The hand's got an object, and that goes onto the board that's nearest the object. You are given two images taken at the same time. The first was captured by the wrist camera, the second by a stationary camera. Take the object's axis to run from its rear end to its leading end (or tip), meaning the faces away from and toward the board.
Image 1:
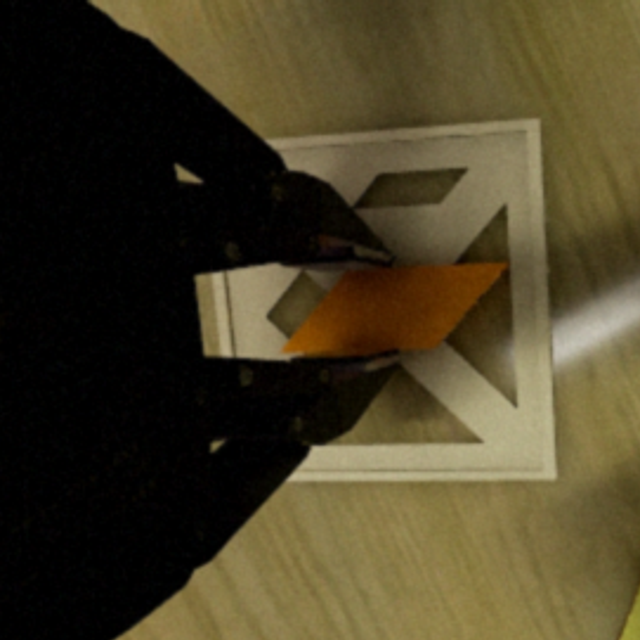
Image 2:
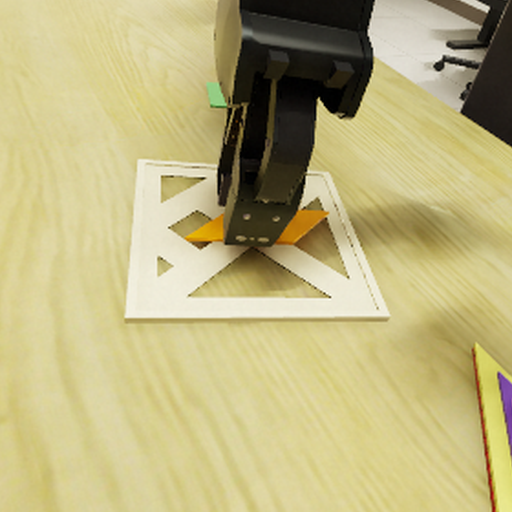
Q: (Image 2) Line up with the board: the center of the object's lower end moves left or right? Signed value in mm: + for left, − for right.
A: 7
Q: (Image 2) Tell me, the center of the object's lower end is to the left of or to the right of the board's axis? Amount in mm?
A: 7 mm right
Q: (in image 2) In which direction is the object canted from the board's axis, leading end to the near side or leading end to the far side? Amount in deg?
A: 0°
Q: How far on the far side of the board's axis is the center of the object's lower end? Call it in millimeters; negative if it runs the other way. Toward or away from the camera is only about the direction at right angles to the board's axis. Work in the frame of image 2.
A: 3
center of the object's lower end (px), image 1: (393, 308)
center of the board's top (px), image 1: (379, 312)
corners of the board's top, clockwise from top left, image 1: (213, 154), (528, 130), (545, 469), (248, 471)
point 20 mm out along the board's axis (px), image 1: (345, 313)
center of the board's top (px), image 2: (249, 230)
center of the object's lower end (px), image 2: (262, 226)
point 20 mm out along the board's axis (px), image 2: (254, 203)
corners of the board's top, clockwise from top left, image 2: (144, 164), (323, 176), (379, 313), (135, 314)
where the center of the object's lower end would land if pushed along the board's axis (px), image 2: (261, 230)
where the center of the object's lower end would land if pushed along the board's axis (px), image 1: (397, 308)
